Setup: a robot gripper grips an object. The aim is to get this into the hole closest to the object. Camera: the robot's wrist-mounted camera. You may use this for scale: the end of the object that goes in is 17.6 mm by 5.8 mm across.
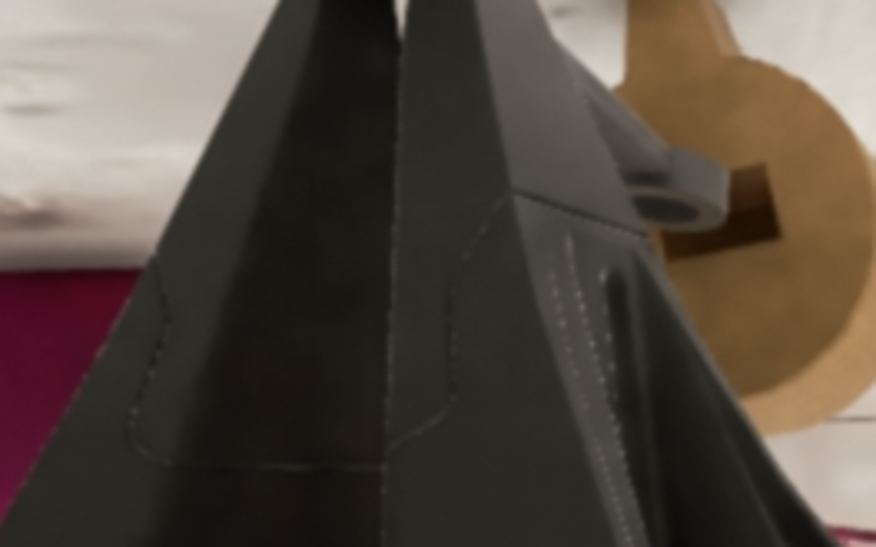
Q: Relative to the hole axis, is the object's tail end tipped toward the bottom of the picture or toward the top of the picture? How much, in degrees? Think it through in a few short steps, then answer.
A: Leading end at (686, 210)
20 mm back along its center line: (627, 158)
If it were straight, that would be at (632, 163)
The difference has a component of 6.1 px toward the top of the picture
At about 7.33 px/mm, that's 6.1 / 7.33 = 0.8 mm
Its tail end leans asin(0.8 / 20) = 2° that way, so its leading end points toward the bottom of the picture
Answer: up, 2 degrees
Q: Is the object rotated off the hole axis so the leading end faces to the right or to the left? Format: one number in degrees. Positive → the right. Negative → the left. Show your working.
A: Leading end at (686, 210)
20 mm back along its center line: (627, 158)
If it were straight, that would be at (632, 163)
The difference has a component of 4.7 px to the left
At about 7.21 px/mm, that's 4.7 / 7.21 = 0.7 mm
Its tail end leans asin(0.7 / 20) = 2° that way, so its leading end points to the right
Answer: 2
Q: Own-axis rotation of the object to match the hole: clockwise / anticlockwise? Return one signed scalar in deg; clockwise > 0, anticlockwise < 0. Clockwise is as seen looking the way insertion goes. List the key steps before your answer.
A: Across its leading end, its midline runs from (685, 231) to (687, 190)
Matched to the hole, that would run from (689, 230) to (683, 191)
So it's rolled about 13° clockwise
Answer: -13
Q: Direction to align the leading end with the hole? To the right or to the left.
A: left
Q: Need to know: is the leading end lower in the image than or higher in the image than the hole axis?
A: lower
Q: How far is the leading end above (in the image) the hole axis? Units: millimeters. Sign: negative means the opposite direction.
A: -2.2
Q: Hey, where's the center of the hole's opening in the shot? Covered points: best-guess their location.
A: (697, 216)
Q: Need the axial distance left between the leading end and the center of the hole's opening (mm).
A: 8.7 mm
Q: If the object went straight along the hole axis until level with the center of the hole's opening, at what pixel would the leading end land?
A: (708, 229)
